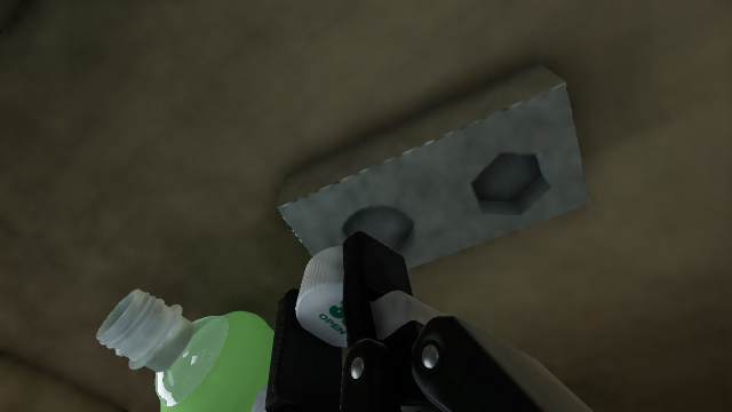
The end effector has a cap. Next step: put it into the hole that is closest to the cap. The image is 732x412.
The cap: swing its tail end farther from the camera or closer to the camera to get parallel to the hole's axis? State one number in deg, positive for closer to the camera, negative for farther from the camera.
0.0

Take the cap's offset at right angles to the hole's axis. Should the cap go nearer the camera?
No

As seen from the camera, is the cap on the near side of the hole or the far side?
near

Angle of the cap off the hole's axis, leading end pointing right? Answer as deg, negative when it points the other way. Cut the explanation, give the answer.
+4.9
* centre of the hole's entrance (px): [378, 236]
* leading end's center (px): [349, 280]
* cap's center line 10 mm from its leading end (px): [346, 302]
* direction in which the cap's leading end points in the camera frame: [0.07, -0.56, 0.82]
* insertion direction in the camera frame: [-0.02, -0.56, 0.83]
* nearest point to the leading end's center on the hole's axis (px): [382, 295]
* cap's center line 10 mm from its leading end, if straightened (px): [348, 302]
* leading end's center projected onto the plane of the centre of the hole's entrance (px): [350, 222]
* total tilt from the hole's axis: 4.9°
